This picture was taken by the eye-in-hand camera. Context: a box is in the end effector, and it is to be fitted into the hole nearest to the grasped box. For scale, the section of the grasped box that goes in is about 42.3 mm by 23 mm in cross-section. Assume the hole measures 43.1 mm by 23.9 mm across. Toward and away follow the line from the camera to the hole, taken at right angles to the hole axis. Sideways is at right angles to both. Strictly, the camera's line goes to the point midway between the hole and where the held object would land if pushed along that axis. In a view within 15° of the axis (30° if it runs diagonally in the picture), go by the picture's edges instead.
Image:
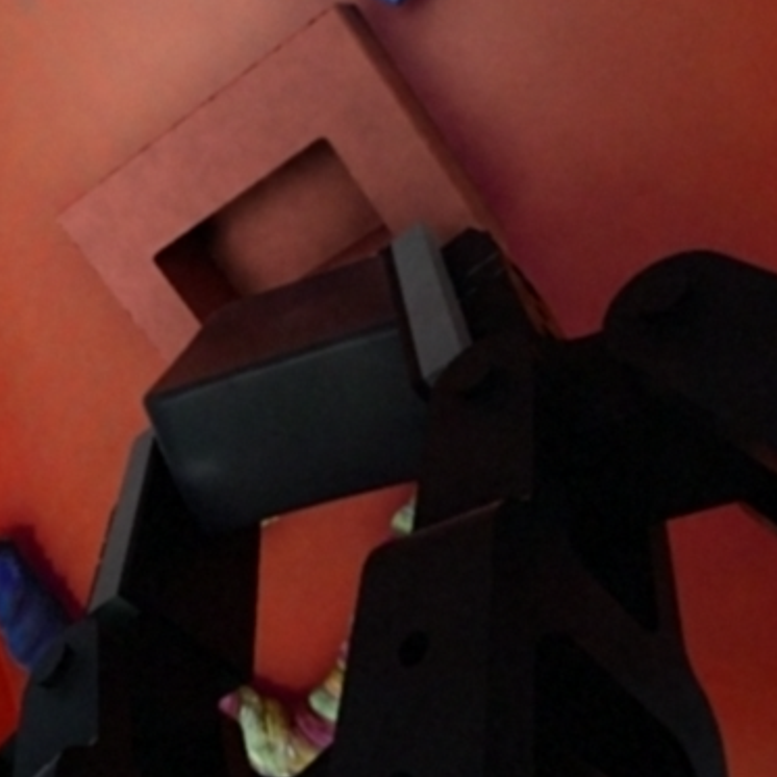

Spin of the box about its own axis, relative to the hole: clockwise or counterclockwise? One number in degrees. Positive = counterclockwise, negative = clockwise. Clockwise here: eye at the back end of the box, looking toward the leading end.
-15
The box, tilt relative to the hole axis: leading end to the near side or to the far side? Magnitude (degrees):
Far side, 2 deg
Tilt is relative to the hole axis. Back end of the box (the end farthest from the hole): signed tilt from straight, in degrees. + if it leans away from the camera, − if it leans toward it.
-2°
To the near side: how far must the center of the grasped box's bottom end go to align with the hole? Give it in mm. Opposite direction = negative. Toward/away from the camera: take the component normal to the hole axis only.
+0.9
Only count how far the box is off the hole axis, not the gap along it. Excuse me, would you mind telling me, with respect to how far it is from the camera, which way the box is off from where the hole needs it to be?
Too far from the camera
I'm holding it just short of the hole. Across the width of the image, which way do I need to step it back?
To the left.
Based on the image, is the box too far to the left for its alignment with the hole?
No
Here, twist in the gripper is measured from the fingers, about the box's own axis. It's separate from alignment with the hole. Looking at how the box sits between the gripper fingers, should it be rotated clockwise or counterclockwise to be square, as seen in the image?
Counterclockwise
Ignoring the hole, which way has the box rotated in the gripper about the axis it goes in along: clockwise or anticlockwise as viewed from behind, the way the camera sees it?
clockwise
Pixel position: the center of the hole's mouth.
(269, 247)
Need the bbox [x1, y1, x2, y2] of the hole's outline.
[149, 134, 396, 352]
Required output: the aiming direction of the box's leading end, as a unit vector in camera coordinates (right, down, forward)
[0.13, -0.27, 0.95]
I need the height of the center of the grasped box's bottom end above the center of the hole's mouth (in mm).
14.9 mm
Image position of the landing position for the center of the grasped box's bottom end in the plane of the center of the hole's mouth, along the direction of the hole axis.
(354, 302)
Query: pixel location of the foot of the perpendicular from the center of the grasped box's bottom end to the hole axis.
(252, 269)
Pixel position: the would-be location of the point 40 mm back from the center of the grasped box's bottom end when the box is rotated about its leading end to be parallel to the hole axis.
(304, 430)
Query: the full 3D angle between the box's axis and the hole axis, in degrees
2 deg
